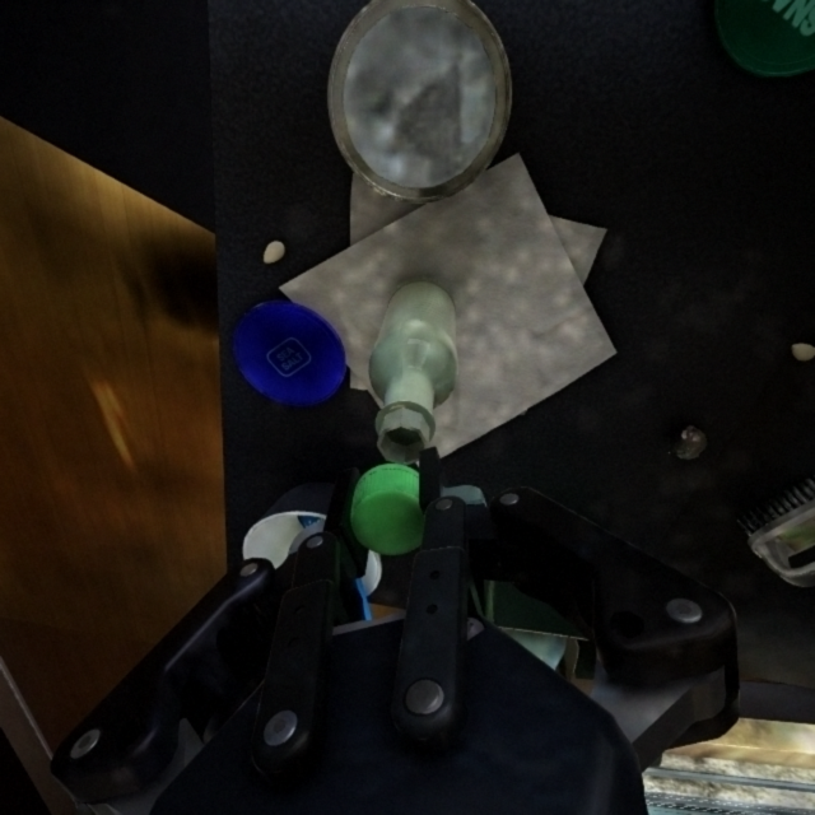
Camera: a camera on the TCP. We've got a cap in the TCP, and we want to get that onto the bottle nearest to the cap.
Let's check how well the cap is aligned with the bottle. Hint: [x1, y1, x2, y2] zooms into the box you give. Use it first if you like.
[270, 380, 470, 580]
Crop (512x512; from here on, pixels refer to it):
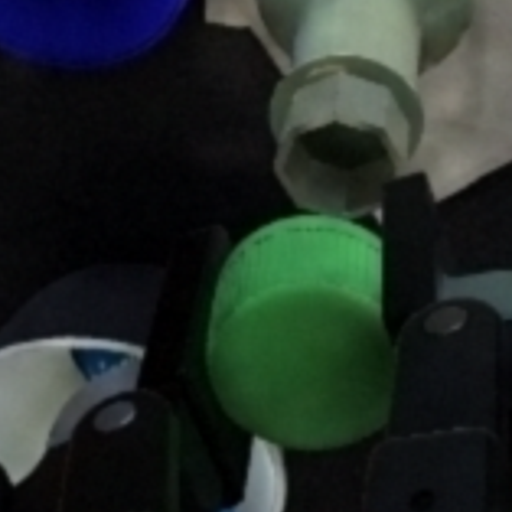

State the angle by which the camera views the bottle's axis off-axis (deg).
37

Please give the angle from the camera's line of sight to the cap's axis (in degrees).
32

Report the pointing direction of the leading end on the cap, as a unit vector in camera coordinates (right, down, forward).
[-0.01, -0.37, 0.93]

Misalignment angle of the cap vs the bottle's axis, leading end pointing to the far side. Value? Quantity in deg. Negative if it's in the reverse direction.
11

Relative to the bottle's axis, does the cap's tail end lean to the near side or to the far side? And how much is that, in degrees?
11° to the near side

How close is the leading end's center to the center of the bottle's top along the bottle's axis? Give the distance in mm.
33.8 mm

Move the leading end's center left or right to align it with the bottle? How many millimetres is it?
0.7 mm right

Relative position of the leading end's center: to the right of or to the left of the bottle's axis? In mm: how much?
0.7 mm left

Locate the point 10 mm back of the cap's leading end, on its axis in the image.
[311, 343]

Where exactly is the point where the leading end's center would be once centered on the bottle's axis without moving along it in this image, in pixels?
[315, 315]

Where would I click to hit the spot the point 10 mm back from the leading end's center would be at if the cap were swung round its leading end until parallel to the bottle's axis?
[304, 354]

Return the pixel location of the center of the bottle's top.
[339, 168]

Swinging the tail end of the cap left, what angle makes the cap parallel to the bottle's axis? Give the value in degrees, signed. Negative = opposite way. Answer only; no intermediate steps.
4

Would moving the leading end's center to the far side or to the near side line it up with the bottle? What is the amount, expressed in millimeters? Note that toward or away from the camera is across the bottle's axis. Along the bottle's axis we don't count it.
2.6 mm to the far side

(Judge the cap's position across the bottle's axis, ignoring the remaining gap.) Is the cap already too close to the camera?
Yes

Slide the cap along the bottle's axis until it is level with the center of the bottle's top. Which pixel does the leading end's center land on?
[337, 154]

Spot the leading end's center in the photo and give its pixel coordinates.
[313, 300]
